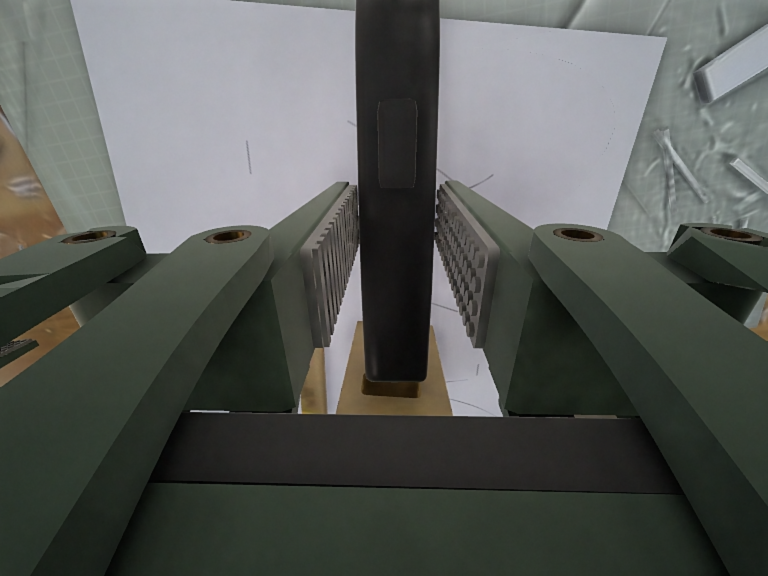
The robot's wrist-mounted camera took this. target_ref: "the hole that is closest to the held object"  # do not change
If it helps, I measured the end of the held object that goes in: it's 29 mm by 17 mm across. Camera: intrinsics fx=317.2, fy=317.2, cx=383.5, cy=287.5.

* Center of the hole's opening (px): (391, 384)
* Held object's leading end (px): (396, 371)
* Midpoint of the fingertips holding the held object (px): (396, 215)
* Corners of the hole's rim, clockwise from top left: (363, 371), (419, 375), (422, 398), (360, 394)
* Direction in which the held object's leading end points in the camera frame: [0.02, 0.89, 0.45]
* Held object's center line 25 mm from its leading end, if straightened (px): (399, 326)
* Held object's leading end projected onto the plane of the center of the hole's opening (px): (394, 386)
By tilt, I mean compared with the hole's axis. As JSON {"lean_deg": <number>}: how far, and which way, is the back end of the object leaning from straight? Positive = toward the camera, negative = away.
{"lean_deg": 5}
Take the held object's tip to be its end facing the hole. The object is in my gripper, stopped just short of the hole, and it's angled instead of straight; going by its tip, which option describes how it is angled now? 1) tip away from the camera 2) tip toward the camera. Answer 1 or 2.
1
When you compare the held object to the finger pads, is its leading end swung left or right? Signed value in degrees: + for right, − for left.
0
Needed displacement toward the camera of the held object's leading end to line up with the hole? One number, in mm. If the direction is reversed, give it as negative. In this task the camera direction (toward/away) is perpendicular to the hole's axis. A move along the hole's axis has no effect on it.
-2
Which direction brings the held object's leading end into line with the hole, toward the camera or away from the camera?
Away
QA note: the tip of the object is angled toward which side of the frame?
Right
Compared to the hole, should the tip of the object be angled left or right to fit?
Left.
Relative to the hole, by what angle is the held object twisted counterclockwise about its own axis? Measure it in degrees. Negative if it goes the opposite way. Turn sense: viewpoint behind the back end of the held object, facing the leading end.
0
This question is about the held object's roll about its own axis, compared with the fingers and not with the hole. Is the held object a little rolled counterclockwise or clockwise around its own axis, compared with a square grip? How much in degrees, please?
0°
